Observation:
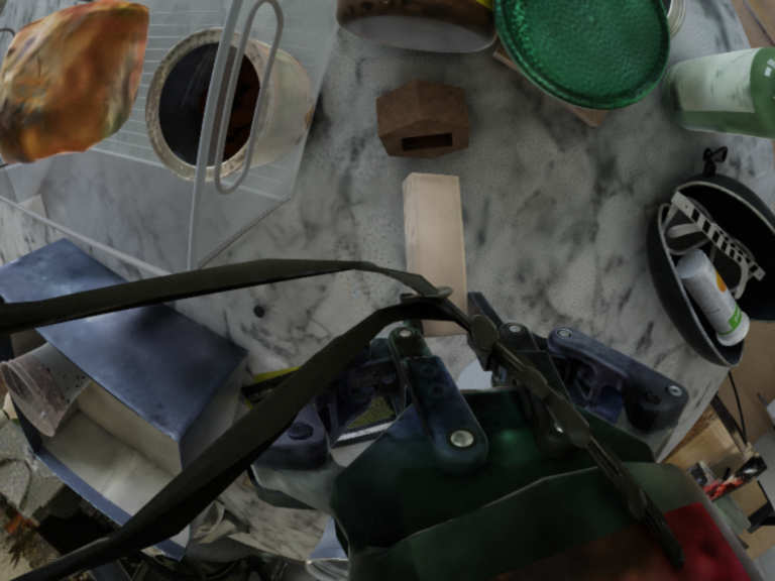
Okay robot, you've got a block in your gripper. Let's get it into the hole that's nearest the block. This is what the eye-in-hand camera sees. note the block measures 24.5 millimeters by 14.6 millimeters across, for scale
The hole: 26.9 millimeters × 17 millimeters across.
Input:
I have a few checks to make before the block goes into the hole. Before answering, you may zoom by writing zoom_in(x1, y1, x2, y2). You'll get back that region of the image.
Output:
zoom_in(170, 20, 530, 380)
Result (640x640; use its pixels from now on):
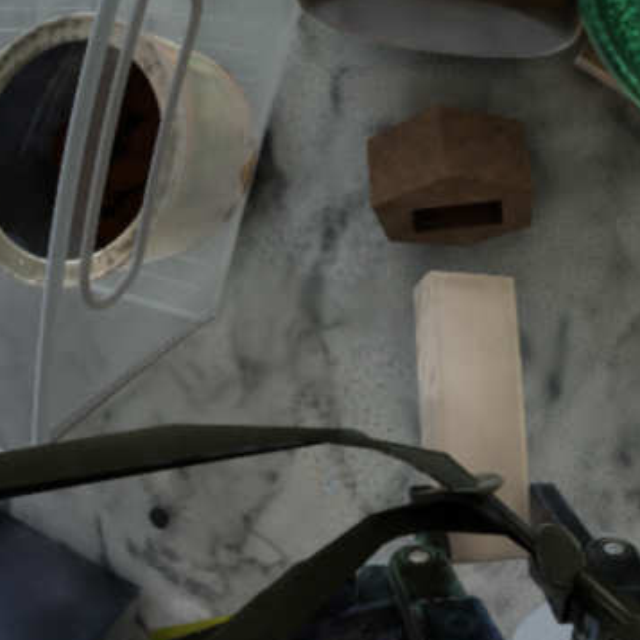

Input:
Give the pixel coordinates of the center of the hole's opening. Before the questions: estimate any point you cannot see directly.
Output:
(456, 217)

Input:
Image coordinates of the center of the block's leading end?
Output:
(462, 282)

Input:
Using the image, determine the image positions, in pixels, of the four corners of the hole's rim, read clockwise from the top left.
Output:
(405, 210), (502, 200), (503, 223), (414, 233)

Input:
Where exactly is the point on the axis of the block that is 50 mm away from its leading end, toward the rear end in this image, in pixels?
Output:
(474, 463)

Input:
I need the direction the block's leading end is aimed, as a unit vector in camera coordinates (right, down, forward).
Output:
[-0.04, -1.00, 0.04]

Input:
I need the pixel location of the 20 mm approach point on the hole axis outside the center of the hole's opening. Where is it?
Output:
(463, 281)

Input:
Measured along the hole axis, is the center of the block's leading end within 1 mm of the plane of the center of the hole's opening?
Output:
no

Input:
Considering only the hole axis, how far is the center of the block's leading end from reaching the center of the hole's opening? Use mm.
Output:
21 mm

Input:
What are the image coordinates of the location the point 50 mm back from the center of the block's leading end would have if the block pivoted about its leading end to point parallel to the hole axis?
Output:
(478, 463)

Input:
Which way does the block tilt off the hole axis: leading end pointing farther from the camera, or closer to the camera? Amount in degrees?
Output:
farther, 1°

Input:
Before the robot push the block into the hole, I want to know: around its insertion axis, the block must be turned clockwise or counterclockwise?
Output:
Counterclockwise

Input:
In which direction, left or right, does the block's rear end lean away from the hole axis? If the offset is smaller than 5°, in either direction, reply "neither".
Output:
neither

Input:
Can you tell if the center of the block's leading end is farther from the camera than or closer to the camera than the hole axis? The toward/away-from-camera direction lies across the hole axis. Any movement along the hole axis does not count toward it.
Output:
closer

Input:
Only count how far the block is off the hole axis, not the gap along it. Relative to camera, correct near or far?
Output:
Far

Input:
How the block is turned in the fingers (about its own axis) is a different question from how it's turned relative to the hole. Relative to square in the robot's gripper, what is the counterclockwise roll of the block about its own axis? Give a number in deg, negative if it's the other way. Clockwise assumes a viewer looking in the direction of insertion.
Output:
-13

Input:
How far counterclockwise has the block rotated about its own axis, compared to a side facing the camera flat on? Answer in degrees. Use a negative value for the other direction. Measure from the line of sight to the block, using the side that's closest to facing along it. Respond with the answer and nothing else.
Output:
-23
